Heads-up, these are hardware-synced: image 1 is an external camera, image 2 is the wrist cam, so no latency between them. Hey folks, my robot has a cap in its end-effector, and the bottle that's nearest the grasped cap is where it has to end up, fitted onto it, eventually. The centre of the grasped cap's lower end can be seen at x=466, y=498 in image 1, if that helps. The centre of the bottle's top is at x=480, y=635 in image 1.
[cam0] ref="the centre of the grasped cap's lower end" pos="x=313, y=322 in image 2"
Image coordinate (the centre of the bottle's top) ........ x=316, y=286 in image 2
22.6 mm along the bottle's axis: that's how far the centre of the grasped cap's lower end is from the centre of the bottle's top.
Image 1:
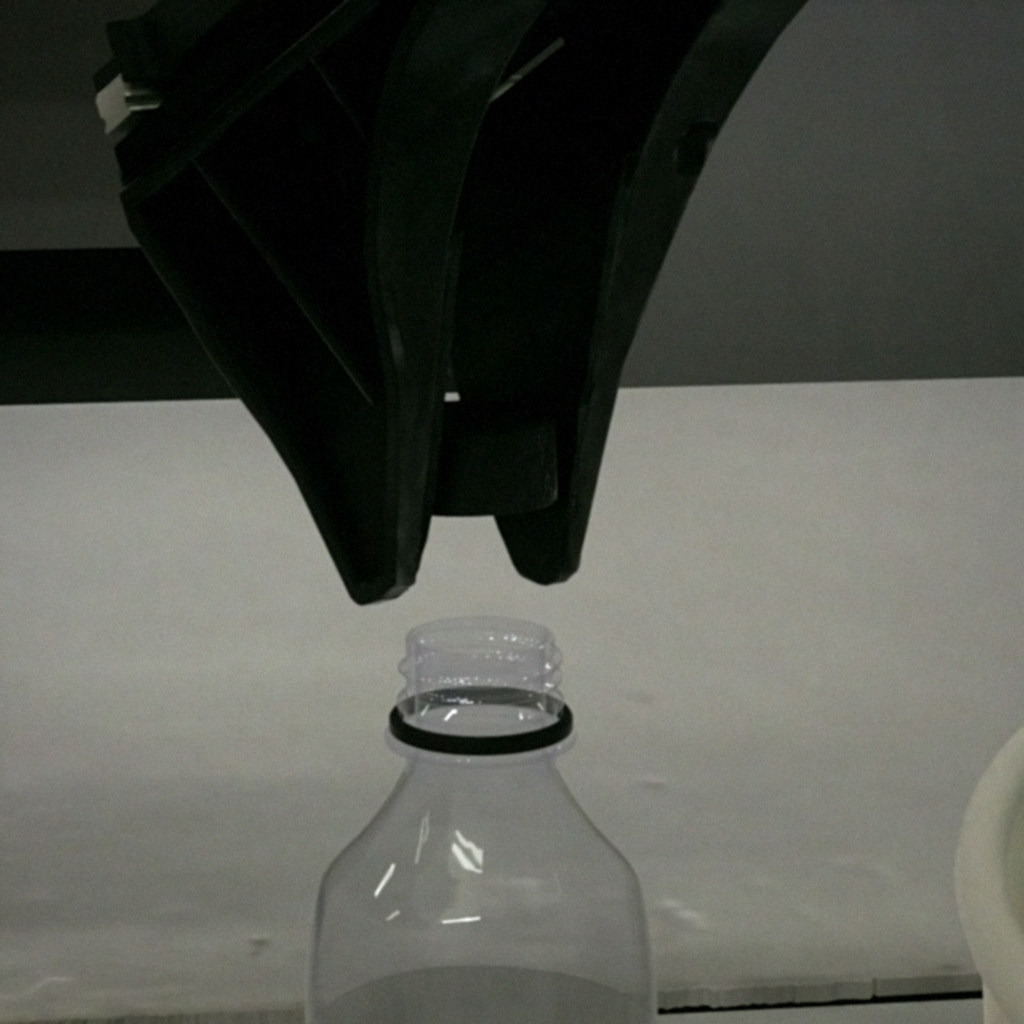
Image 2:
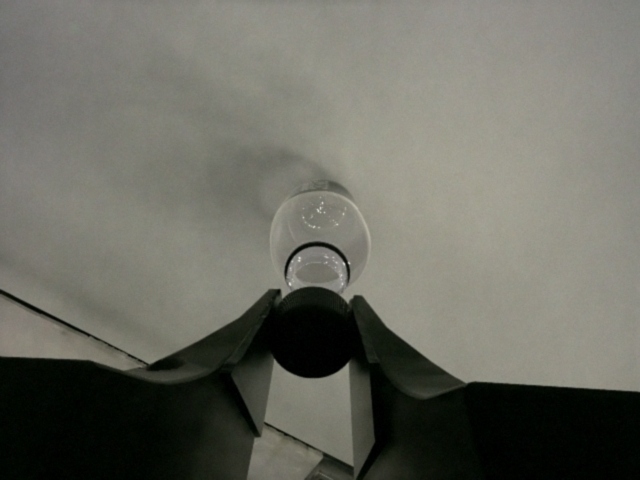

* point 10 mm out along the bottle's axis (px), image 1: x=479, y=577
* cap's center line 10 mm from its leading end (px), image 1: x=465, y=439
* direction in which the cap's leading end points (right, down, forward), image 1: [0.01, 0.98, 0.21]
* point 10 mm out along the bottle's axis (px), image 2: x=315, y=297
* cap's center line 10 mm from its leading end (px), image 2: x=312, y=337
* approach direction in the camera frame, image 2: [0.02, -0.30, 0.95]
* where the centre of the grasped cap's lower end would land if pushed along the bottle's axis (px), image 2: x=315, y=295
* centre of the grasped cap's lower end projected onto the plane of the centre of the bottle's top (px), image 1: x=467, y=630

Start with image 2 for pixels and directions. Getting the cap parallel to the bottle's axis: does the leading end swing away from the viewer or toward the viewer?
away

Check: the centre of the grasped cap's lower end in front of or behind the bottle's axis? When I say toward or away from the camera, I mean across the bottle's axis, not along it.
behind

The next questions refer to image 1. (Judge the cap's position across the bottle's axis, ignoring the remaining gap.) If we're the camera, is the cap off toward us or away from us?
away from us
